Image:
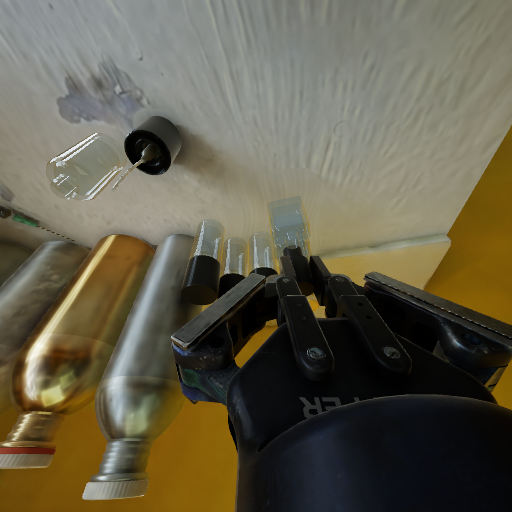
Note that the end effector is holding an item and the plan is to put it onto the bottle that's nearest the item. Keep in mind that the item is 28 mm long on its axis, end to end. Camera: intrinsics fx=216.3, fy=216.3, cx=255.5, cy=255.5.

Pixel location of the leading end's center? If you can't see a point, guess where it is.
[296, 263]

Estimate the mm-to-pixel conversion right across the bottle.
1.1

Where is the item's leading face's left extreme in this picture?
[285, 265]

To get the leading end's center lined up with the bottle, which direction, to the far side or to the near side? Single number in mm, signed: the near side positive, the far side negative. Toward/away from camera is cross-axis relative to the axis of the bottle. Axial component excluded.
2

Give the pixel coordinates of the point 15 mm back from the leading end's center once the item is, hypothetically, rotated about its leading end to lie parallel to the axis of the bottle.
[299, 277]

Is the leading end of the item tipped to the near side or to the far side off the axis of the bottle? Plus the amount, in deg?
far side, 2°

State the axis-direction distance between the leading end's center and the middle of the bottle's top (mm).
22 mm

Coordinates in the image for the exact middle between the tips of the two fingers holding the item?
[298, 267]

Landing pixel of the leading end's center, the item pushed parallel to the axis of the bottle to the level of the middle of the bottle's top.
[292, 245]

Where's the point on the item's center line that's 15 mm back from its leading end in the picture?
[299, 277]

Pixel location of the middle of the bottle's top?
[293, 244]
